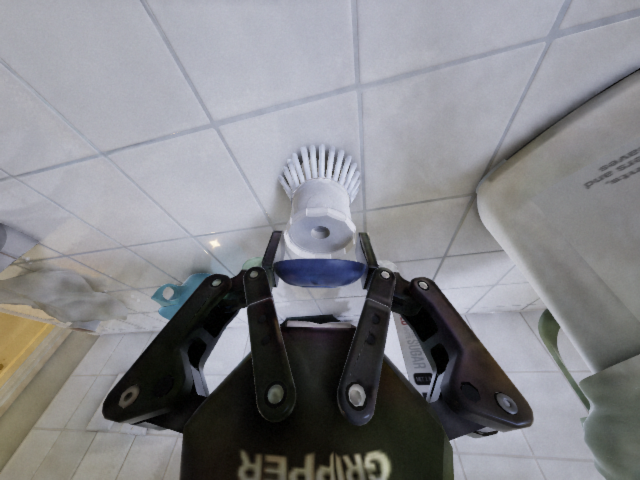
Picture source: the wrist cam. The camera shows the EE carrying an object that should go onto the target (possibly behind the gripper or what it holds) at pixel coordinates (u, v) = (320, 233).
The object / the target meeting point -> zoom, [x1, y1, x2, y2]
[260, 180, 410, 330]
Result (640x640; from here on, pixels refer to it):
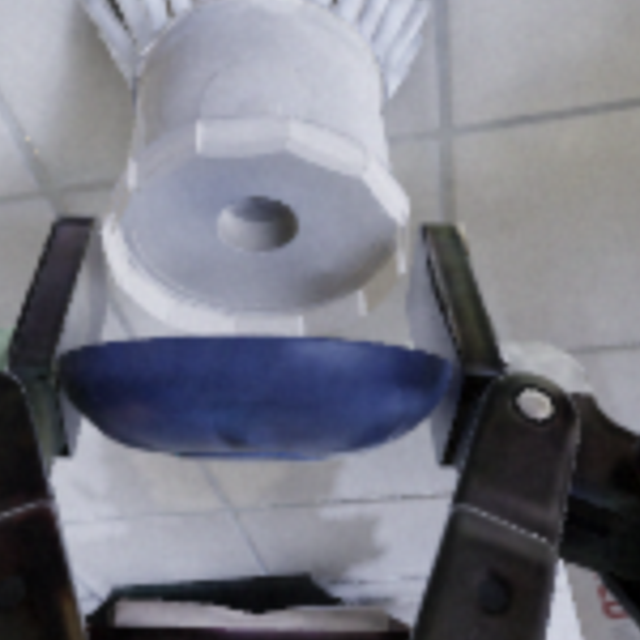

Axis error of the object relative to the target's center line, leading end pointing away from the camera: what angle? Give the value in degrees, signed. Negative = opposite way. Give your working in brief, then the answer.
If it were straight, the object would be seen about 57° from end-on
It's seen about 83° from end-on
Its back end leans 83 - 57 = 26° farther from the camera, so its leading end points closer to the camera
Answer: -26

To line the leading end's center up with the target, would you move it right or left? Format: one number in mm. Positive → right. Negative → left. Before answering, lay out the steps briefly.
Leading end at (253, 363), target at (257, 228)
Gap along the axis ≈ 28.0 mm
Pushed straight on, it lands at (256, 229)
Its miss has a component of 1.2 px left
Scale that way ≈ 5.67 px/mm
Offset = 1.2 / 5.67 = 0.2 mm
Answer: 0.2

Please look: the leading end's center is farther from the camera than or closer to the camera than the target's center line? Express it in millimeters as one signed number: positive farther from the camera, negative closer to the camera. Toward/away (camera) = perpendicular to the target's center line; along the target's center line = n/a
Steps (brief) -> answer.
Leading end at (253, 363), target at (257, 228)
Gap along the axis ≈ 28.0 mm
Pushed straight on, it lands at (256, 229)
Its miss has a component of 1.1 px farther from the camera
Scale that way ≈ 3.87 px/mm
Offset = 1.1 / 3.87 = 0.3 mm
Answer: 0.3

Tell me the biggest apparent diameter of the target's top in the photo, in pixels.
294 px

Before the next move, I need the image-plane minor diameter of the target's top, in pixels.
200 px

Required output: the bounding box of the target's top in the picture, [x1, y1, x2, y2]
[108, 113, 402, 315]

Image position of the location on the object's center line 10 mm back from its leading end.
(253, 430)

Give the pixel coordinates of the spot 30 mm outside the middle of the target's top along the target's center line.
(255, 373)

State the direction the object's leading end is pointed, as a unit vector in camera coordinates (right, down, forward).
[0.01, -0.97, 0.26]

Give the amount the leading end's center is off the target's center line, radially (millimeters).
0.4 mm
